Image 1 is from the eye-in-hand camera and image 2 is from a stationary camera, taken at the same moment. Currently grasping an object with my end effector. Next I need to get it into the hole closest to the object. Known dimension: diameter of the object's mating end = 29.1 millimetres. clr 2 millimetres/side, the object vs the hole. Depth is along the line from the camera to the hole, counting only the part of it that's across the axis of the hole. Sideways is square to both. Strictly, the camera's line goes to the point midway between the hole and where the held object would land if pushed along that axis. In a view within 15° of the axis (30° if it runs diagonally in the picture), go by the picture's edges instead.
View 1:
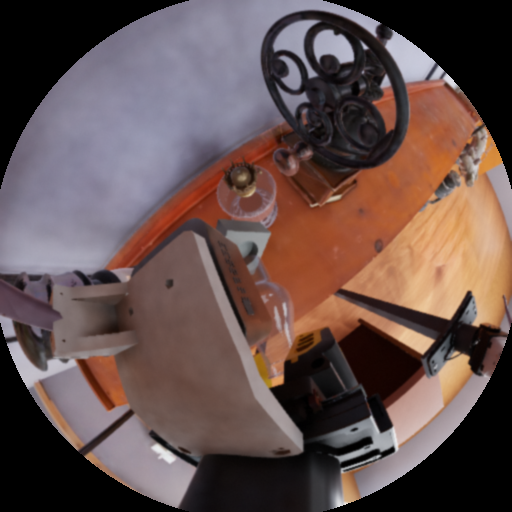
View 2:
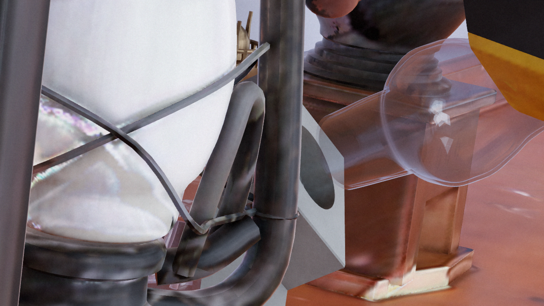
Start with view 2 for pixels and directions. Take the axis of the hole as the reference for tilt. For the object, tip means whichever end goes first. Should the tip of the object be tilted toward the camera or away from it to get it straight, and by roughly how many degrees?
Toward the camera, 15°
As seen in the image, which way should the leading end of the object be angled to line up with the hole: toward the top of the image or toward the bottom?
bottom
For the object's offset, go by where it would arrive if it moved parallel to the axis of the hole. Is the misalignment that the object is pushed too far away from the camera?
No
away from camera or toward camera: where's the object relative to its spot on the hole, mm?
toward camera, 2.1 mm
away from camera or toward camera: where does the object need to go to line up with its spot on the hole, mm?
away from camera, 2.1 mm
